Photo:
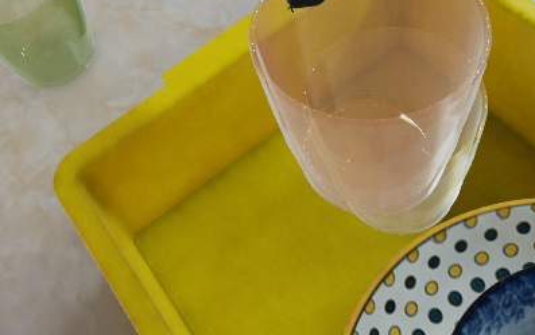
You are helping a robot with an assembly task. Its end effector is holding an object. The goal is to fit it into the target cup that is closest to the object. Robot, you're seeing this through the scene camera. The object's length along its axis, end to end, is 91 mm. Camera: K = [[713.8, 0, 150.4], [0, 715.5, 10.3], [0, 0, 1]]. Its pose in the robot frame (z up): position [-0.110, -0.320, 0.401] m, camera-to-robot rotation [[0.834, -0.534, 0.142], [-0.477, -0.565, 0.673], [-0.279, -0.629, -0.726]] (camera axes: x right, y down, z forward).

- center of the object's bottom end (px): (369, 153)
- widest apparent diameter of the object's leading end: 144 px
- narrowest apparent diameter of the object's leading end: 120 px
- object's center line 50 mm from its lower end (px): (366, 89)
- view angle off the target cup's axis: 33°
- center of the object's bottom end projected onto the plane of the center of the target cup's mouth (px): (370, 155)
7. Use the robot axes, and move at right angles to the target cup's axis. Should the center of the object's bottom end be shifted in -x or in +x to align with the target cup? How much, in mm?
+x, 28.2 mm
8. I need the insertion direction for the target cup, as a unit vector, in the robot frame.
[0.00, 0.00, -1.00]
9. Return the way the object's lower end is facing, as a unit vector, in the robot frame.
[-0.05, 0.00, -1.00]
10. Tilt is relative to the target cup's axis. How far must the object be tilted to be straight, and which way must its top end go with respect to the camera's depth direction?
2 degrees, top end toward the camera
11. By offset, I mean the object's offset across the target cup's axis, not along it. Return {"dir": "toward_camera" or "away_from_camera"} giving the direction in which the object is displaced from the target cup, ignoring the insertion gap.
{"dir": "toward_camera"}
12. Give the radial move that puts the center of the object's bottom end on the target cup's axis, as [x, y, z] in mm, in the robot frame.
[28.2, 18.1, 0.0]
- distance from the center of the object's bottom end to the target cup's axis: 33.6 mm
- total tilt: 3°
